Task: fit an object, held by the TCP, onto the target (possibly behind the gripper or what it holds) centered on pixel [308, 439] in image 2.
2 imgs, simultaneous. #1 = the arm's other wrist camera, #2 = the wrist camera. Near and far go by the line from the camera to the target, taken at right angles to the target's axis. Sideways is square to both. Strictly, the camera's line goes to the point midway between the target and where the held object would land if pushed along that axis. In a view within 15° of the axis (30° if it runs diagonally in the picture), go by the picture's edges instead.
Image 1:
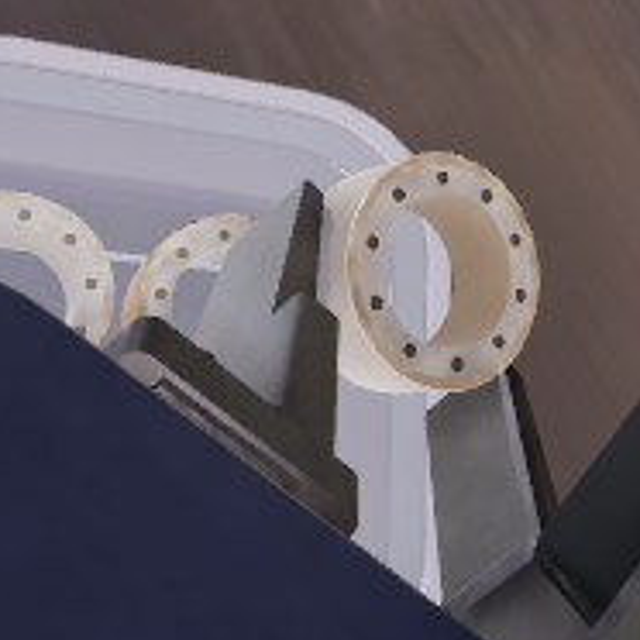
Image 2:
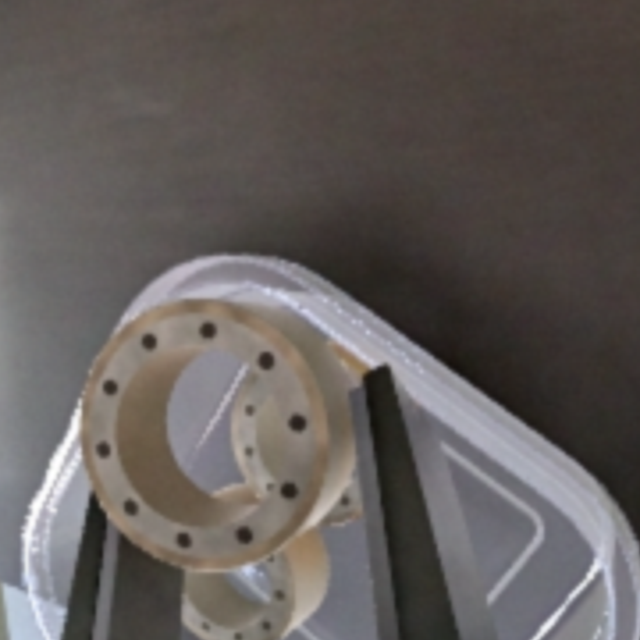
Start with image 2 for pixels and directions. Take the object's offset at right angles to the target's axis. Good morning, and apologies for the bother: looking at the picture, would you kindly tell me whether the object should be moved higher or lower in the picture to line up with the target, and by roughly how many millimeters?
Lower, by 7.6 mm
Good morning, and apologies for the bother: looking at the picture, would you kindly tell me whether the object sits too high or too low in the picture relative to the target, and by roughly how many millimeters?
Too high, by 7.6 mm
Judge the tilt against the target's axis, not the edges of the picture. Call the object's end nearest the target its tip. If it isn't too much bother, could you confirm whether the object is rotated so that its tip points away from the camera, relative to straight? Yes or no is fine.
Yes
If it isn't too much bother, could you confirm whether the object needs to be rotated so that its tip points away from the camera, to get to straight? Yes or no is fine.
No
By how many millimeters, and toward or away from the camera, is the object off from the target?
15.2 mm toward the camera.
